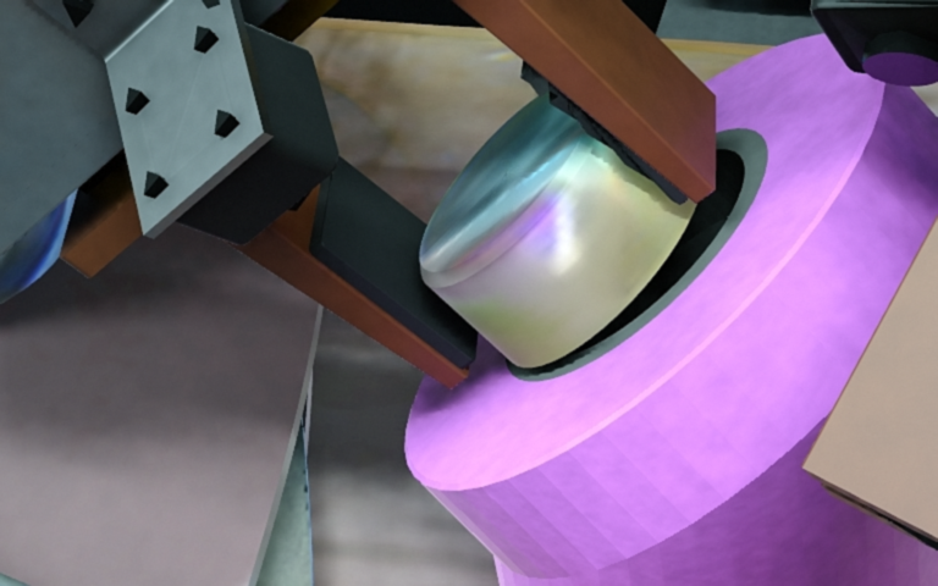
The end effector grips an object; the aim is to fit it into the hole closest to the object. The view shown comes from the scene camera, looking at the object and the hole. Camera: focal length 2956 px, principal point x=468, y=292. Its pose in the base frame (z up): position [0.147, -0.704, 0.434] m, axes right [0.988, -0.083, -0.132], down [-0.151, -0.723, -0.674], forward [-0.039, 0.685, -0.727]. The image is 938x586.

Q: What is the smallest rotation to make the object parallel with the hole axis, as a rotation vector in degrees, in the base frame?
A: [-1, 3, -2]

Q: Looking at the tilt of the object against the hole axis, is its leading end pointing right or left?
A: right

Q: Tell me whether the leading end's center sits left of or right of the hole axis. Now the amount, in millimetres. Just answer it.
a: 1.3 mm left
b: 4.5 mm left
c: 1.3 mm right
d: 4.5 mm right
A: b

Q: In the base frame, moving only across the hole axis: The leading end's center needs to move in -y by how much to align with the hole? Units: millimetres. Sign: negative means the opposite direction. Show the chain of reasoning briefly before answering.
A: Move right ≈ 4.5 mm, along [0.82, 0.41, 0.40]
Move away from the camera ≈ 1.2 mm, along [-0.17, 0.85, -0.50]
y: 4.5 × 0.41 + 1.2 × 0.85 = 2.9 mm
Answer: -2.9

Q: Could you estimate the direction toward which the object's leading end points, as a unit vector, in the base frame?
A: [0.60, -0.30, -0.74]

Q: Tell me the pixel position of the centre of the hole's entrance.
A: x=634, y=252

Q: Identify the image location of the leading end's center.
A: x=603, y=258

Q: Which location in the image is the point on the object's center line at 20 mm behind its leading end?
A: x=519, y=183

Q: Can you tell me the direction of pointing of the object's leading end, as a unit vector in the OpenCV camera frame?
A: [0.71, 0.63, 0.31]

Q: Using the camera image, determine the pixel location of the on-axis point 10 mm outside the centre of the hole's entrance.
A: x=595, y=212

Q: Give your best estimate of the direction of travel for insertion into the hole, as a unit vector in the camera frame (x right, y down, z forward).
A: [0.67, 0.68, 0.30]

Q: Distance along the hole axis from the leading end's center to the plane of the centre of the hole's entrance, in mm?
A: 3.5 mm

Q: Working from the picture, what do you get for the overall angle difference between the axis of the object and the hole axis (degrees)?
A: 4°
